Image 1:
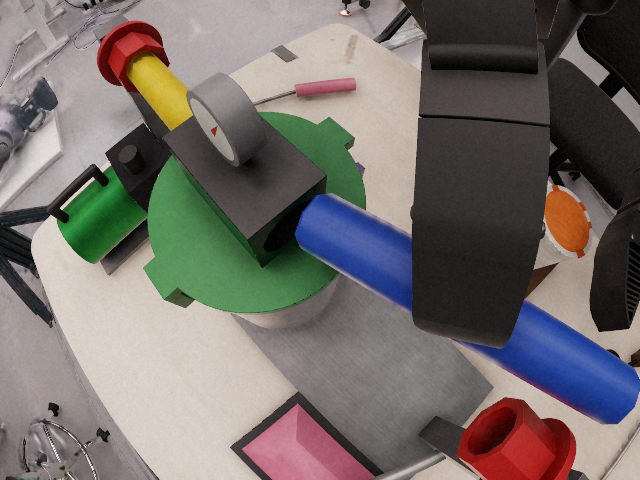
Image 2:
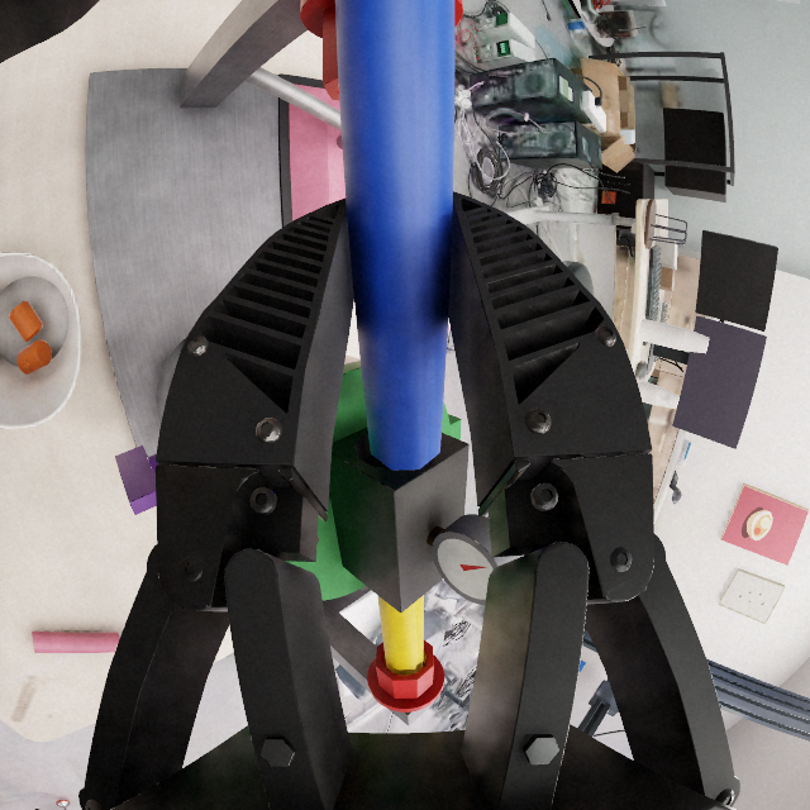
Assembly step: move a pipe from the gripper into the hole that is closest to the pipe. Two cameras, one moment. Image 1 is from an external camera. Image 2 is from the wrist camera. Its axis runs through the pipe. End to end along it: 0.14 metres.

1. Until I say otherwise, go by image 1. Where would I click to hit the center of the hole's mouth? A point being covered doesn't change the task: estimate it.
(291, 226)
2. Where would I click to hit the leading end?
(312, 218)
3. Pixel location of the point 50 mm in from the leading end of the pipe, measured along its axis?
(432, 286)
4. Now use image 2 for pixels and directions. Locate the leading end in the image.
(405, 445)
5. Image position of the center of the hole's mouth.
(395, 445)
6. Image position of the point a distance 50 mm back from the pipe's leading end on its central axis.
(402, 307)
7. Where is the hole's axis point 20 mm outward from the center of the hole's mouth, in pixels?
(393, 395)
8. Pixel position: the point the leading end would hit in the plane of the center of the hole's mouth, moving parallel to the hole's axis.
(405, 463)
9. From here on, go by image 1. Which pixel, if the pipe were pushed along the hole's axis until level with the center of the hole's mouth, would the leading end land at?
(300, 206)
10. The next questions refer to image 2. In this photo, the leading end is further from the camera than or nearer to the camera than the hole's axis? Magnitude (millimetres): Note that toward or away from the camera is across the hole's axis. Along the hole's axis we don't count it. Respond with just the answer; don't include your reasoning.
Nearer, 11.6 mm
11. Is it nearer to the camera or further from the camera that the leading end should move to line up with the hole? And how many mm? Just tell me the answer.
Further, 11.6 mm
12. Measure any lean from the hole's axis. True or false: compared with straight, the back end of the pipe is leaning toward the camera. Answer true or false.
true
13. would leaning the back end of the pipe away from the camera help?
yes
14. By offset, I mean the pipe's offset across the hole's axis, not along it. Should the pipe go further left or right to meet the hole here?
left
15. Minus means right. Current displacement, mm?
-3.4 mm
